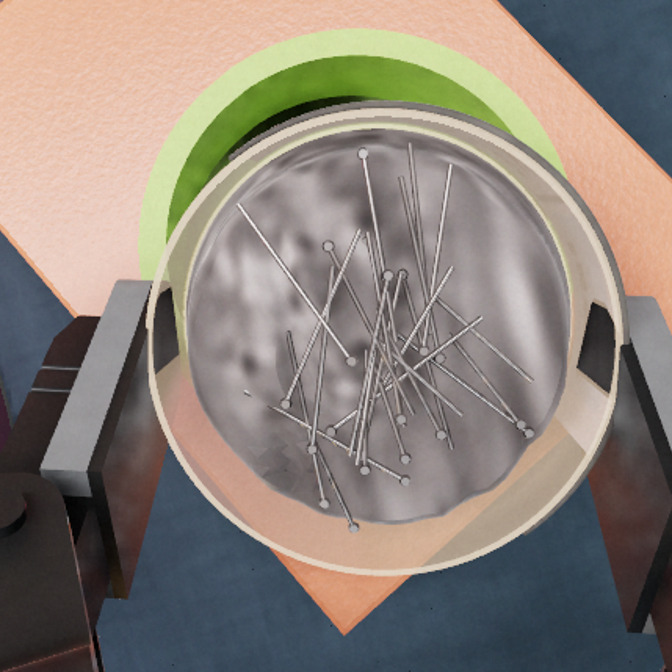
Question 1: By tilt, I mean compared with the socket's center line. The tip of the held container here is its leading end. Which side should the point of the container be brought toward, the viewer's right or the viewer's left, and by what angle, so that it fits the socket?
The viewer's left, 2°

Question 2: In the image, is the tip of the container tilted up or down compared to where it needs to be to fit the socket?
up

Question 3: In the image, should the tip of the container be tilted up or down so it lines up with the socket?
down

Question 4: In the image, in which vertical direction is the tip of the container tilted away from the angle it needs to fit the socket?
Up

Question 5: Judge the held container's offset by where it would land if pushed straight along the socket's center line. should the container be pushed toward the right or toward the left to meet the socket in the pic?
toward the left

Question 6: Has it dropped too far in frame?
Yes
